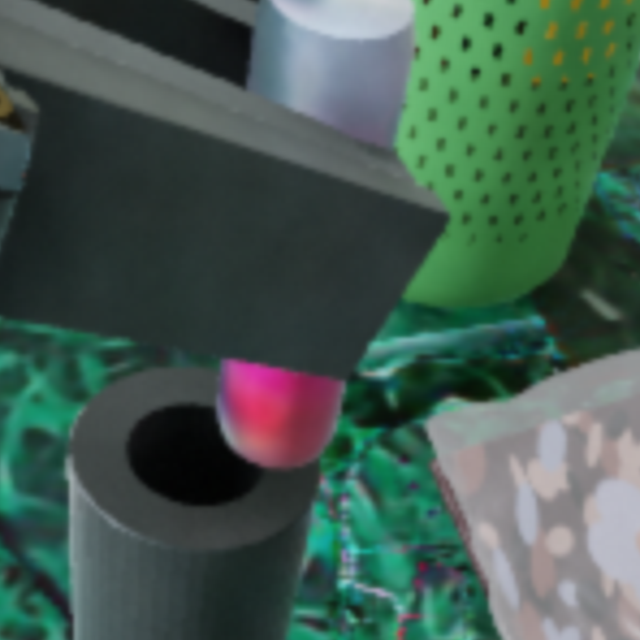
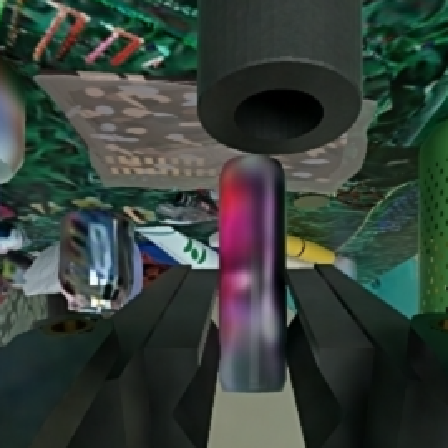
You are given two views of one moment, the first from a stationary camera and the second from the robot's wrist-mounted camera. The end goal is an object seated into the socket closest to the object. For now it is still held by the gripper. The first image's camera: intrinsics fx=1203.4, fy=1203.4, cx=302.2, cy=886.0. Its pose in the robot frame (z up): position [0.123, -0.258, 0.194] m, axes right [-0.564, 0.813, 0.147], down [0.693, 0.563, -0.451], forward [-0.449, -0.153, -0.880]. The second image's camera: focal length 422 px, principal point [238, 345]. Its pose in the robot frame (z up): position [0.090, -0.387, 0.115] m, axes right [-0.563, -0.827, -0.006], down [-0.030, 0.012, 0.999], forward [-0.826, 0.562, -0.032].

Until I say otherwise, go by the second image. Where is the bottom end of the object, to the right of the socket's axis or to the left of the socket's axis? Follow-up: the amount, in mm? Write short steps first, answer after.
Leading end at [252, 168], socket at [278, 117]
Gap along the axis ≈ 8.3 mm
Pushed straight in, it lands at [252, 138]
Its miss has a component of 25.6 px to the left
Scale that way ≈ 3.91 px/mm
Offset = 25.6 / 3.91 = 6.5 mm
=> Left, 6.5 mm

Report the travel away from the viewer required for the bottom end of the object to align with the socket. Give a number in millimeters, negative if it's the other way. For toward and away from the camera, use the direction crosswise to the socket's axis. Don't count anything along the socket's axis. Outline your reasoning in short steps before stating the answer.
The second image: leading end at [252, 168], socket at [278, 117]
The first image: leading end at [275, 429], socket at [196, 453]
Let g be the gap along the axis, d the offset away from the second image's camera, and s the offset to the right in the second image
s ≈ -6.6 mm
In the second image it looks 11.8 mm out along the axis: 0.86 g + 0.5 d + 0.02 s = 11.8
In the first image it looks 11.4 mm across the axis (right is positive): 0.9 d - 0.44 s = 11.4
Solving: g = 8.4 mm, d = 9.4 mm
=> -9.4

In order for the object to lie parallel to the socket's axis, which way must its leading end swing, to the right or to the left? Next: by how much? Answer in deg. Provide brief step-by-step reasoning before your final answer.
Leading end at [252, 168]
50 mm back along its center line: [252, 355]
If it were straight, that would be at [251, 355]
The difference has a component of 1.4 px to the right
At about 3.8 px/mm, that's 1.4 / 3.8 = 0.4 mm
Its tail end leans asin(0.4 / 50) = 0° that way
=> 0°
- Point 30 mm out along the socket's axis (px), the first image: [212, 282]
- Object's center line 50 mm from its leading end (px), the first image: [327, 83]
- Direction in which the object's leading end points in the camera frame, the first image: [-0.14, 0.46, 0.88]
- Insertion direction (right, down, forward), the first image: [-0.15, 0.45, 0.88]
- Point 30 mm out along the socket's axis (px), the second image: [277, 238]
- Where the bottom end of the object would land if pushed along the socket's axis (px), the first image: [268, 471]

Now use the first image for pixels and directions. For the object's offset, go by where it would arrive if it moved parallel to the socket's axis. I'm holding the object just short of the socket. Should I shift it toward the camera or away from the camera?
I should shift it away from the camera.
